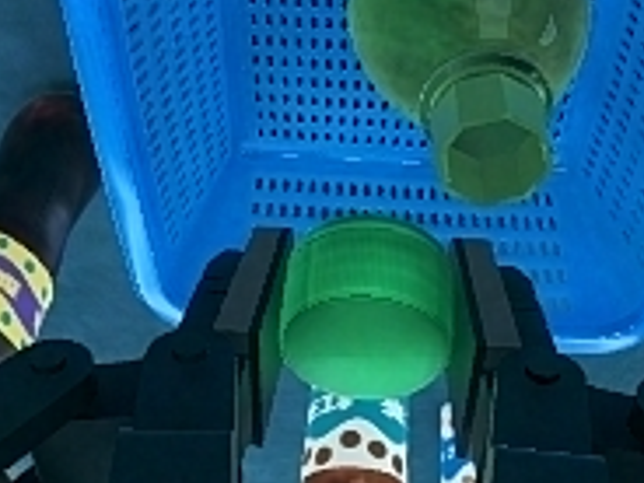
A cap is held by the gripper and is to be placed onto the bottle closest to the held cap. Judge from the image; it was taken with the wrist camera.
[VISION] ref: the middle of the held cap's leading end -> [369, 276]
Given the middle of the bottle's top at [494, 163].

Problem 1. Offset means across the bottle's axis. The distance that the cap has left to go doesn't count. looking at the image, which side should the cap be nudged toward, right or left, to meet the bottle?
right
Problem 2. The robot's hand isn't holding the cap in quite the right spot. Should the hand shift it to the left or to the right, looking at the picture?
It should shift it to the right.
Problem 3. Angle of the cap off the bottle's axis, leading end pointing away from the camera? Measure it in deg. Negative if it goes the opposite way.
+4
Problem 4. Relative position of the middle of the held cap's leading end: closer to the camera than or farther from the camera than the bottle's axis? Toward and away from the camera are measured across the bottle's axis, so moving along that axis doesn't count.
farther
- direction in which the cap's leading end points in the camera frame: [0.07, -0.62, 0.78]
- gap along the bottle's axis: 24.0 mm
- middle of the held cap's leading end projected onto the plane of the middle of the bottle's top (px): [374, 188]
